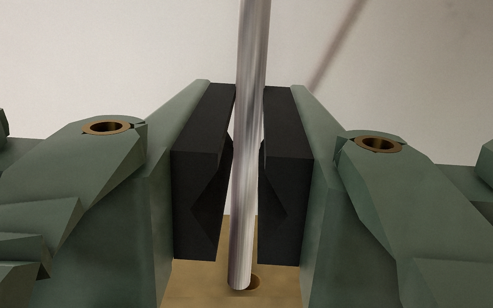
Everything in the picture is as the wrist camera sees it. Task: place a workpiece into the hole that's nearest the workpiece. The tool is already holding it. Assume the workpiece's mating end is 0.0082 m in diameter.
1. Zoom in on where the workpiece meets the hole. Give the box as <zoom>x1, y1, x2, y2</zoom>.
<zoom>190, 198, 300, 308</zoom>
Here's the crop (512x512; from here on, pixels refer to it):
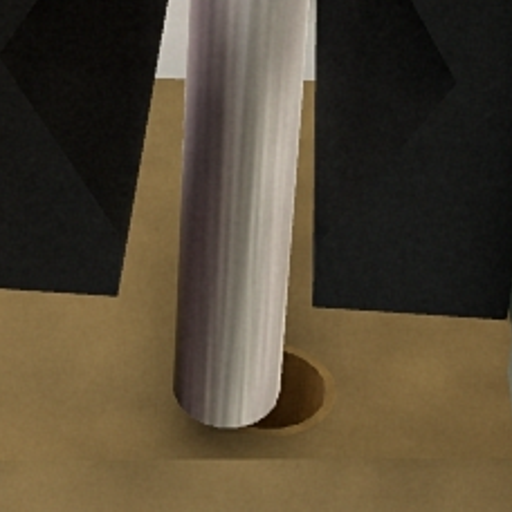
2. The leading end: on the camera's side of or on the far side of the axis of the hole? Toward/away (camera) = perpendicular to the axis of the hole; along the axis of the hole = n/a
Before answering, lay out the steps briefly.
Leading end at (225, 391), hole at (265, 387)
Gap along the axis ≈ 0.9 mm
Pushed straight in, it lands at (225, 400)
Its miss has a component of 15.6 px towards the camera
Scale that way ≈ 8.63 px/mm
Offset = 15.6 / 8.63 = 1.8 mm
=> Camera's side
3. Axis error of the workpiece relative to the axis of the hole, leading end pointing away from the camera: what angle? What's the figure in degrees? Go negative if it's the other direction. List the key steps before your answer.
If it were straight, the workpiece would be seen about 51° from end-on
It's seen about 46° from end-on
Its rear end leans 51 - 46 = 5° towards the camera, so its leading end points away from the camera
=> 5
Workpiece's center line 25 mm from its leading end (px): (241, 121)
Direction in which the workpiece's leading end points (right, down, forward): [-0.05, 0.91, 0.40]
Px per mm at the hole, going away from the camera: 8.5
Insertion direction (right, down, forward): [-0.05, 0.94, 0.33]
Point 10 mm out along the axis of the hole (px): (272, 279)
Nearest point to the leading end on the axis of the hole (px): (266, 378)
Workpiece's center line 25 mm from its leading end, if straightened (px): (240, 106)
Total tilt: 5°
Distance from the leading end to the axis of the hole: 3.6 mm
